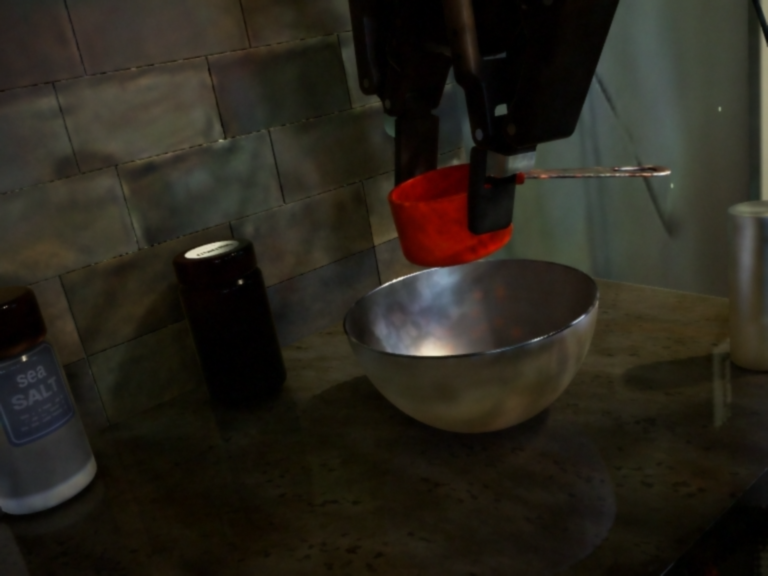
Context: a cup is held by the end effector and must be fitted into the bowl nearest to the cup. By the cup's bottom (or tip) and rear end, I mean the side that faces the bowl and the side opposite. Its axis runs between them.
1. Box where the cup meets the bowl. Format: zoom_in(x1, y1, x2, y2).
zoom_in(210, 50, 670, 510)
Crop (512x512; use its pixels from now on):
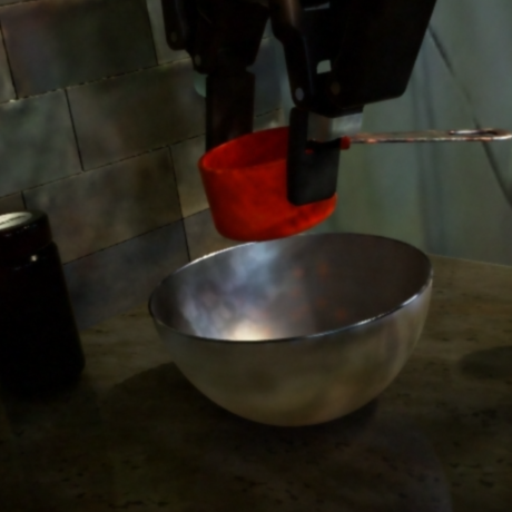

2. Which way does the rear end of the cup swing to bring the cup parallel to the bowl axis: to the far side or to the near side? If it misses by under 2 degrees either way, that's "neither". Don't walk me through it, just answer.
far side
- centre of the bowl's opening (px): (286, 278)
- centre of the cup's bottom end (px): (276, 218)
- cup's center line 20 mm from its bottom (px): (266, 174)
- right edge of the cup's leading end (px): (335, 205)
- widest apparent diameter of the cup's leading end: 119 px
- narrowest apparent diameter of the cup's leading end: 42 px
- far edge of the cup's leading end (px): (273, 199)
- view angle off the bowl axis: 69.2 degrees
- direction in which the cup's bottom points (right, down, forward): [0.26, 0.89, 0.38]
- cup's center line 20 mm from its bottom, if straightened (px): (270, 172)
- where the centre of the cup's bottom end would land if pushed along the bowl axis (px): (285, 278)
